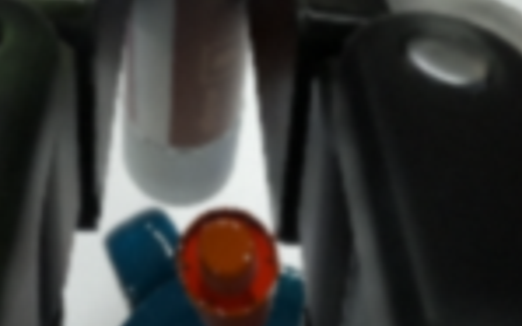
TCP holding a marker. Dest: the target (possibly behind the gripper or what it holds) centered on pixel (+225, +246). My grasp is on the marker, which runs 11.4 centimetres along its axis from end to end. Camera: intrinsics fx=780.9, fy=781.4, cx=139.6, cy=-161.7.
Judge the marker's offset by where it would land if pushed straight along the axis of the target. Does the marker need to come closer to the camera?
Yes.
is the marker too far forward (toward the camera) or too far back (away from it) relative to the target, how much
too far back, 3.6 mm
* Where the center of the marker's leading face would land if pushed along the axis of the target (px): (194, 230)
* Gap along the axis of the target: 29.0 mm
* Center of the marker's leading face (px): (179, 151)
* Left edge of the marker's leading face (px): (122, 157)
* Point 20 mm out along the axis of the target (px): (218, 194)
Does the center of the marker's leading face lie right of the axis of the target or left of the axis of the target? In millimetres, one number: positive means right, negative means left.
-5.1
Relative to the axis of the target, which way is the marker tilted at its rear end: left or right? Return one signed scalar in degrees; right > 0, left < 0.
7
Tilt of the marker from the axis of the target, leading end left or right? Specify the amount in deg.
7° left
